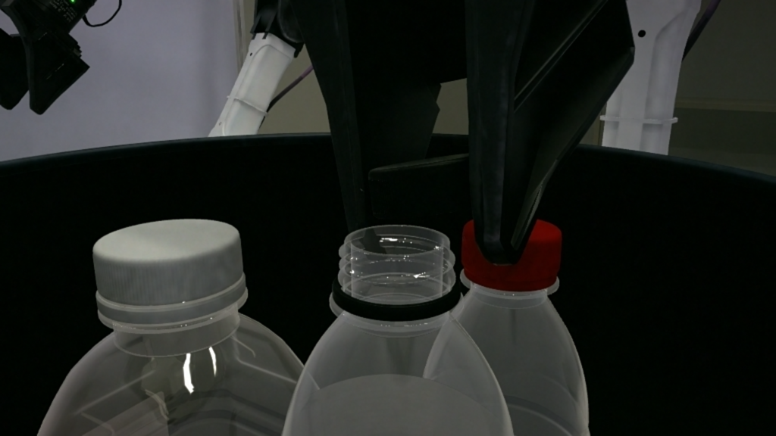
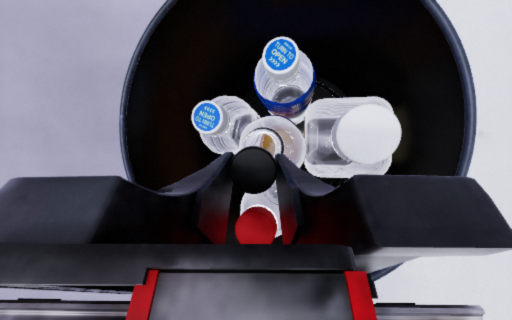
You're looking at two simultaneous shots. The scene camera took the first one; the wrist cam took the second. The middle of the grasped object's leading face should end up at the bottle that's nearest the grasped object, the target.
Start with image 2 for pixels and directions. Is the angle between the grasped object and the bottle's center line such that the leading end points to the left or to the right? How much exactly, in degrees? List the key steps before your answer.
Leading end at (253, 168)
10 mm back along its center line: (253, 170)
If it were straight, that would be at (250, 170)
The difference has a component of 3.2 px to the right
At about 1.57 px/mm, that's 3.2 / 1.57 = 2.0 mm
Its back end leans asin(2.0 / 10) = 12° that way, so its leading end points to the left
So: left, 12°

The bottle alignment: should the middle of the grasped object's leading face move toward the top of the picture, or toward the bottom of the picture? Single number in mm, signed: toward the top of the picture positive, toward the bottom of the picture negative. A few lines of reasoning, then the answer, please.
Leading end at (253, 168), bottle at (259, 148)
Gap along the axis ≈ 5.2 mm
Pushed straight on, it lands at (255, 167)
Its miss has a component of 19.3 px toward the bottom of the picture
Scale that way ≈ 1.45 px/mm
Offset = 19.3 / 1.45 = 13.3 mm
So: +13.3

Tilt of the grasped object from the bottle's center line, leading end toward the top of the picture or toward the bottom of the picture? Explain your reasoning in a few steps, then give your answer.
Leading end at (253, 168)
10 mm back along its center line: (253, 170)
If it were straight, that would be at (250, 170)
The difference has a component of 0.6 px toward the bottom of the picture
At about 1.6 px/mm, that's 0.6 / 1.6 = 0.4 mm
Its back end leans asin(0.4 / 10) = 2° that way, so its leading end points toward the top of the picture
So: up

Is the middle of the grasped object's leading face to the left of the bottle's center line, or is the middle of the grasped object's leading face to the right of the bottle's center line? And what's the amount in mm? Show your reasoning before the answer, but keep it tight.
Leading end at (253, 168), bottle at (259, 148)
Gap along the axis ≈ 5.2 mm
Pushed straight on, it lands at (255, 167)
Its miss has a component of 3.9 px to the left
Scale that way ≈ 1.42 px/mm
Offset = 3.9 / 1.42 = 2.7 mm
So: left, 2.7 mm

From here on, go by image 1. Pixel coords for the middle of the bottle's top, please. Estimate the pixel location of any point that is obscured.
(396, 238)

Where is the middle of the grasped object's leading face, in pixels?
(433, 206)

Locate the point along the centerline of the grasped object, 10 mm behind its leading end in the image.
(427, 167)

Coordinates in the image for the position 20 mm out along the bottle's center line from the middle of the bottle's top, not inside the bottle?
(397, 154)

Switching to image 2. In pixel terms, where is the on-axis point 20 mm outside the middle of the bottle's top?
(252, 148)

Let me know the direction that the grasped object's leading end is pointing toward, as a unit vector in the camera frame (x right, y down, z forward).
[0.02, -0.10, 0.99]

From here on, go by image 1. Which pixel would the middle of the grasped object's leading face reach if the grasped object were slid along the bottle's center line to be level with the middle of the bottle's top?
(432, 226)

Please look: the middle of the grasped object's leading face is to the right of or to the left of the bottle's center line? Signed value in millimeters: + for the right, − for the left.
+8.7

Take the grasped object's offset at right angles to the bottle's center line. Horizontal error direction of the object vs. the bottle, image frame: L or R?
R

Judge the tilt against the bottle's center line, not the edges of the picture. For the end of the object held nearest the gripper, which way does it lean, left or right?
left
